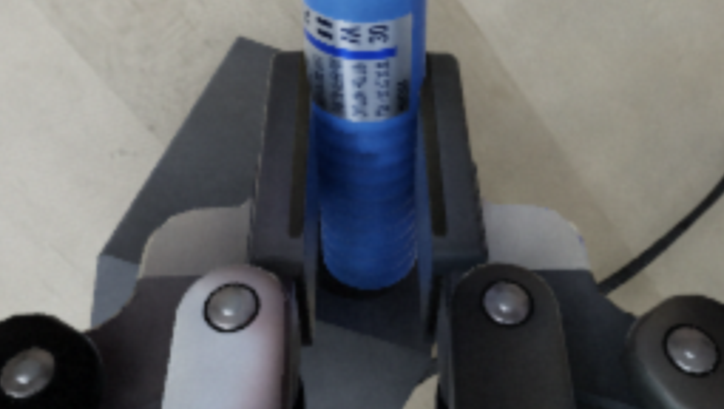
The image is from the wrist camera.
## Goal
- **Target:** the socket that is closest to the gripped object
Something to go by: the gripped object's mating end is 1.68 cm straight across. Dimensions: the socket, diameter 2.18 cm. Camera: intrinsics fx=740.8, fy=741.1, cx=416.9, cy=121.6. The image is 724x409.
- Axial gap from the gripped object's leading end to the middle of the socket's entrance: 3.1 mm
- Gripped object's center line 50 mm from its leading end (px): [365, 9]
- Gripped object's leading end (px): [370, 252]
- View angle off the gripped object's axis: 40°
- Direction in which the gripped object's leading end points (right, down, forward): [-0.03, 0.77, 0.64]
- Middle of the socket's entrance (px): [350, 250]
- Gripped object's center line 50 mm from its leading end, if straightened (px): [472, 17]
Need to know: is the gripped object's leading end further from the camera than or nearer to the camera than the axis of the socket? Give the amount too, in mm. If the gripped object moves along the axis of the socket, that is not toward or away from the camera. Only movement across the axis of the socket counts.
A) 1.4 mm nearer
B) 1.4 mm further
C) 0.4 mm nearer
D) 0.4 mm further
A
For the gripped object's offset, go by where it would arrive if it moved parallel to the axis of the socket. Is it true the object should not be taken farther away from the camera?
No
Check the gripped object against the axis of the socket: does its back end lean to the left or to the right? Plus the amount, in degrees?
Left, 16°
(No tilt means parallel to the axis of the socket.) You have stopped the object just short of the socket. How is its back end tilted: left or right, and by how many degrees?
Left, 16°
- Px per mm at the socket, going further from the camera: 4.0
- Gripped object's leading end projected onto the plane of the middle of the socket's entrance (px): [365, 263]
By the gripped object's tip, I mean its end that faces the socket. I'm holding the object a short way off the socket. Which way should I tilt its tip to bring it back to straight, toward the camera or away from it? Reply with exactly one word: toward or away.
toward
